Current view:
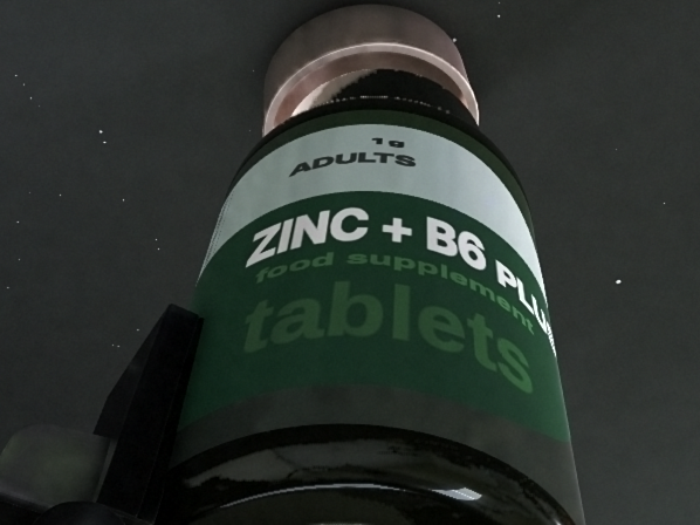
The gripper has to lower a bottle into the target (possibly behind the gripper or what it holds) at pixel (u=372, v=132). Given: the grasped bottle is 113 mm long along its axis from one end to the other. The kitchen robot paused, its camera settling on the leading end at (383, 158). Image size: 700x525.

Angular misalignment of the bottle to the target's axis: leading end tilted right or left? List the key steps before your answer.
Leading end at (383, 158)
50 mm back along its center line: (372, 302)
If it were straight, that would be at (411, 331)
The difference has a component of 33.7 px left
At about 5.31 px/mm, that's 33.7 / 5.31 = 6.3 mm
Its rear end leans asin(6.3 / 50) = 7° that way, so its leading end points right
=> right

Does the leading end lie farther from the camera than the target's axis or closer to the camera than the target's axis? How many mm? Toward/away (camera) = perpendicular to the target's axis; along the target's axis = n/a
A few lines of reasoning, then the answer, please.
Leading end at (383, 158), target at (372, 132)
Gap along the axis ≈ 12.7 mm
Pushed straight in, it lands at (377, 124)
Its miss has a component of 6.8 px closer to the camera
Scale that way ≈ 3.11 px/mm
Offset = 6.8 / 3.11 = 2.2 mm
=> closer, 2.2 mm

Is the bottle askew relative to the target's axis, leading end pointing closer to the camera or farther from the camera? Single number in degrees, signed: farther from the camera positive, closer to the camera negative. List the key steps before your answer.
If it were straight, the bottle would be seen about 42° from end-on
It's seen about 32° from end-on
Its rear end leans 42 - 32 = 10° closer to the camera, so its leading end points farther from the camera
=> 10
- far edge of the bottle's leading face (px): (394, 240)
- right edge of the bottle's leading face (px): (484, 148)
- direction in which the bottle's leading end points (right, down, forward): [0.00, -0.45, 0.89]
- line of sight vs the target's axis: 40 degrees
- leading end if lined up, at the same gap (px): (378, 166)
